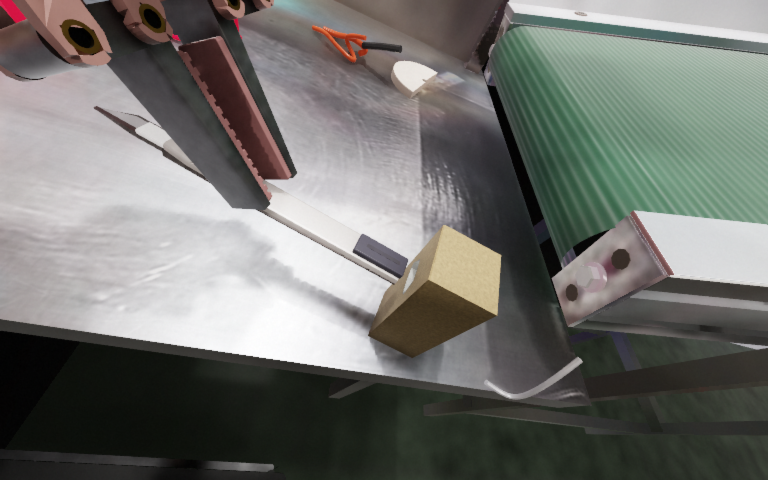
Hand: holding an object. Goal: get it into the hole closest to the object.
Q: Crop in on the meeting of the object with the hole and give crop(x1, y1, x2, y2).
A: crop(280, 180, 450, 350)
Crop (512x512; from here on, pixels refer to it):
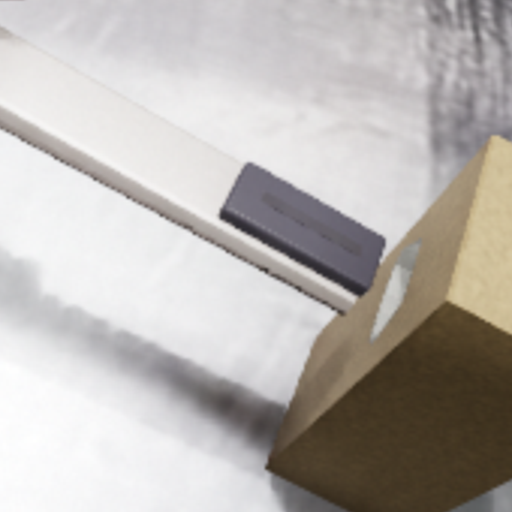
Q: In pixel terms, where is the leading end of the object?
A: (369, 273)
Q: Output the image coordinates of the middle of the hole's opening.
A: (396, 285)
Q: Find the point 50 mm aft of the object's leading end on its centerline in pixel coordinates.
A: (111, 128)
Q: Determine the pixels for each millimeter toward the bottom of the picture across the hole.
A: 5.8
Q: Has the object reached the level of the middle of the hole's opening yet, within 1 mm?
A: no
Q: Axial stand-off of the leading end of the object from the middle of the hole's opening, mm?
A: 5.2 mm
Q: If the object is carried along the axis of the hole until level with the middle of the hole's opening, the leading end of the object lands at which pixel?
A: (395, 287)
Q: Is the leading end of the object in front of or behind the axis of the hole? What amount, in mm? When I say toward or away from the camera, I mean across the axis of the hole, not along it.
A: Hard to tell from this view: probably between 7.0 mm in front and 4.0 mm behind. A closer look or another angle would help.
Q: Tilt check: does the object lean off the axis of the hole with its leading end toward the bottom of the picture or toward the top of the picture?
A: down
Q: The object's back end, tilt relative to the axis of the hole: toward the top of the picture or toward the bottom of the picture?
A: up
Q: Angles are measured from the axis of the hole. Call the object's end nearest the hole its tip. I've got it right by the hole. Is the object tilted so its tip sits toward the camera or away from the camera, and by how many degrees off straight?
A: Tip away from the camera, 3°
